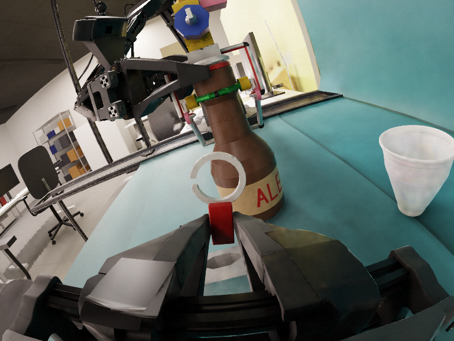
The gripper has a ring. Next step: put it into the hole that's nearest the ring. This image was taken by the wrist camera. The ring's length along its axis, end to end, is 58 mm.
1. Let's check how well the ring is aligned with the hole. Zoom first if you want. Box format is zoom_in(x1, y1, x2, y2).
zoom_in(120, 130, 300, 310)
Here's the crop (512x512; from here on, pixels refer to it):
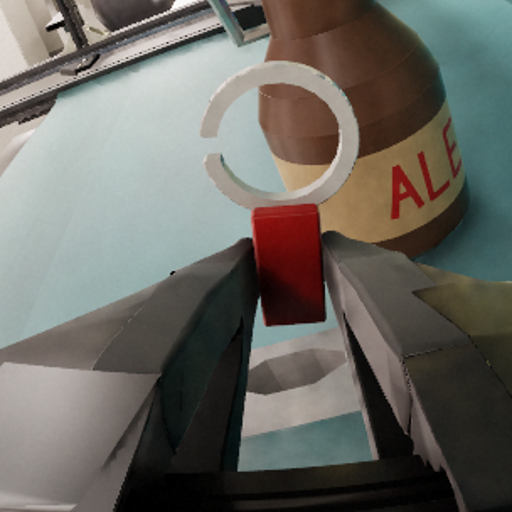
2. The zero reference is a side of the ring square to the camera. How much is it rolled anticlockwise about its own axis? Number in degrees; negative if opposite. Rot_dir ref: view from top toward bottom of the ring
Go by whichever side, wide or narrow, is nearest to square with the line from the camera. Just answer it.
-1
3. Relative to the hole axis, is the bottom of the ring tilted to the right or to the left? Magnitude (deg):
16 deg left
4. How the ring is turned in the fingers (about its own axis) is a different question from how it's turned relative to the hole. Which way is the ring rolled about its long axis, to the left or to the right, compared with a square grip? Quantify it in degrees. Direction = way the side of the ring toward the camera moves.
0 deg
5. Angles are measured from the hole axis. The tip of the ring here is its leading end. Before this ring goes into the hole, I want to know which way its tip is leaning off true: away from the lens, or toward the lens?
Toward the lens
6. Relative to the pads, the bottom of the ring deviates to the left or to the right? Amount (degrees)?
0 deg
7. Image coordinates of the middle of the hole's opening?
(289, 371)
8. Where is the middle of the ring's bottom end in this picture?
(294, 312)
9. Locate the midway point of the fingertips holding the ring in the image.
(289, 249)
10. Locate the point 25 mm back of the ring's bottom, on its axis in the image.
(285, 216)
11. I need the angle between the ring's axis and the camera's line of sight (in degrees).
54
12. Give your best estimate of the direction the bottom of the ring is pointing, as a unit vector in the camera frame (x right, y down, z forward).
[0.07, 0.95, 0.31]
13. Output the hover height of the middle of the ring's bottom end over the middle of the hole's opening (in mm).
19
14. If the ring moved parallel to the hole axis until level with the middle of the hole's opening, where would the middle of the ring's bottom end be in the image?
(319, 364)
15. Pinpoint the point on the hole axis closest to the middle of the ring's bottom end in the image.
(262, 321)
